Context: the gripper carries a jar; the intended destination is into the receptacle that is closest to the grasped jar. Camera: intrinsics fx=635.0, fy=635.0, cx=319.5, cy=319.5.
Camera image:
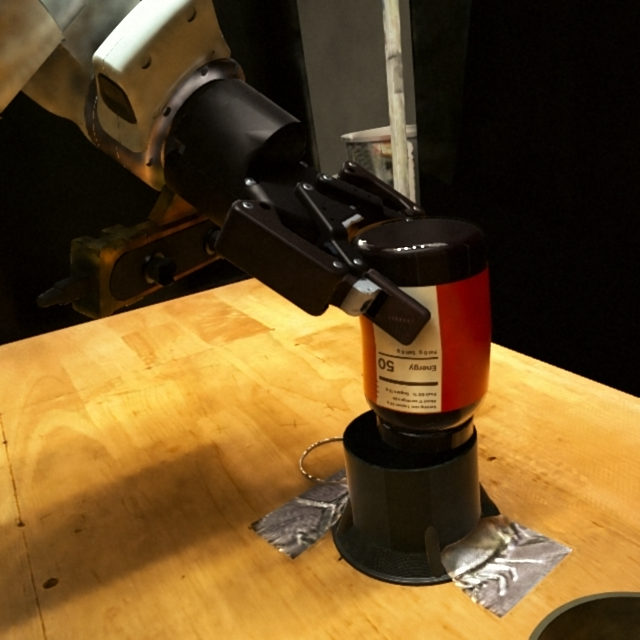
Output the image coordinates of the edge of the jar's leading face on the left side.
(377, 428)
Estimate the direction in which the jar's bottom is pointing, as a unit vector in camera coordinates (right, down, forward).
[0.10, 0.93, 0.35]
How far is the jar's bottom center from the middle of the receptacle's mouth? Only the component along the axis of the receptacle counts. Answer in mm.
4 mm
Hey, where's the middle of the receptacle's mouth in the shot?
(408, 432)
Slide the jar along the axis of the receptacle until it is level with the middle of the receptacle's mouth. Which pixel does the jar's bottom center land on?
(425, 432)
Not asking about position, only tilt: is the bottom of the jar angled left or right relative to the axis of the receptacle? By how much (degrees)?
Left, 1°
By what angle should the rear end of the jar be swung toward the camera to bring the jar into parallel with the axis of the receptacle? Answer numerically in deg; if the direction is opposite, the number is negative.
-1
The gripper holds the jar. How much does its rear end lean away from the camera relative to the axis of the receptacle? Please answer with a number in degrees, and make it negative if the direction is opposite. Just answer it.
-1
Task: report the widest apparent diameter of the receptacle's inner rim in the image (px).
129 px
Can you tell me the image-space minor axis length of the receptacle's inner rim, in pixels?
66 px
